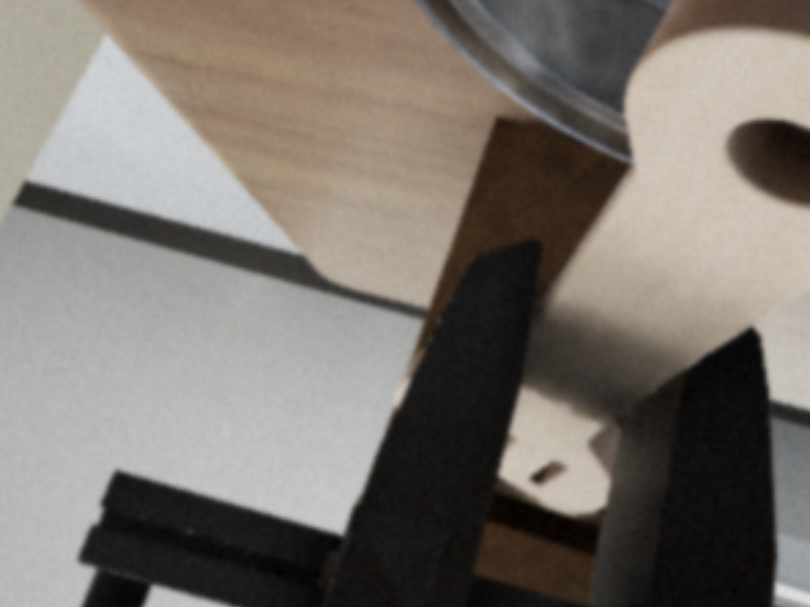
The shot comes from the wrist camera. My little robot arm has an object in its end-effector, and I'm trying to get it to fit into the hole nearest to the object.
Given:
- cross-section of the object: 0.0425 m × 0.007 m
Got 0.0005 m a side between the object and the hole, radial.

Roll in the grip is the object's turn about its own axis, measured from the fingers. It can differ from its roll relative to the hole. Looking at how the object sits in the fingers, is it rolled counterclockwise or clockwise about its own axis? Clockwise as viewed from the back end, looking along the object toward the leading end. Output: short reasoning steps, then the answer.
Across its leading end, its midline runs from x=409, y=405 to x=567, y=496
Square in the fingers, that would run from x=401, y=424 to x=573, y=476
So it's rolled about 13° clockwise
Answer: clockwise
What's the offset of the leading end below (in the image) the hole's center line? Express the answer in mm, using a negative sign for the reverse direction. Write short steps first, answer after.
Leading end at x=488, y=450, hole at x=519, y=509
Gap along the axis ≈ 5.0 mm
Pushed straight in, it lands at x=485, y=453
Its miss has a component of 55.3 px up in the image
Scale that way ≈ 5.09 px/mm
Offset = 55.3 / 5.09 = 10.9 mm
Answer: -10.9
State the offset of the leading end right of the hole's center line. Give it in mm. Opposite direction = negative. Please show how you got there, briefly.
Leading end at x=488, y=450, hole at x=519, y=509
Gap along the axis ≈ 5.0 mm
Pushed straight in, it lands at x=485, y=453
Its miss has a component of 33.9 px left
Scale that way ≈ 4.91 px/mm
Offset = 33.9 / 4.91 = 6.9 mm
Answer: -6.9
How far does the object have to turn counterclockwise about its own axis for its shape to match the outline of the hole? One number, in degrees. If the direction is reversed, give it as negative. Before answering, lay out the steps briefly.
Across its leading end, its midline runs from x=409, y=405 to x=567, y=496
Matched to the hole, that would run from x=402, y=421 to x=573, y=479
So it's rolled about 11° clockwise
Answer: 11
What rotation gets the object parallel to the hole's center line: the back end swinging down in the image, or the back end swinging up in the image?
down
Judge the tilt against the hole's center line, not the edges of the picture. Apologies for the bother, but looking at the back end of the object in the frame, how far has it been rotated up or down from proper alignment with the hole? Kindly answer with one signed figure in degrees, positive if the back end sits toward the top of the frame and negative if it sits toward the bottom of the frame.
+2°
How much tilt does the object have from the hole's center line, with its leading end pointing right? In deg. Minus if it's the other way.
-4
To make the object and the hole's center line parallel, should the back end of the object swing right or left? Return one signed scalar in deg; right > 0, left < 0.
-4
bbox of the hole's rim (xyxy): [410, 455, 627, 563]
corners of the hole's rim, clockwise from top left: x=423, y=455, x=627, y=523, x=617, y=563, x=410, y=495
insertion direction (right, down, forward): [-0.10, 0.34, 0.94]
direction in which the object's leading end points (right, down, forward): [-0.17, 0.37, 0.91]
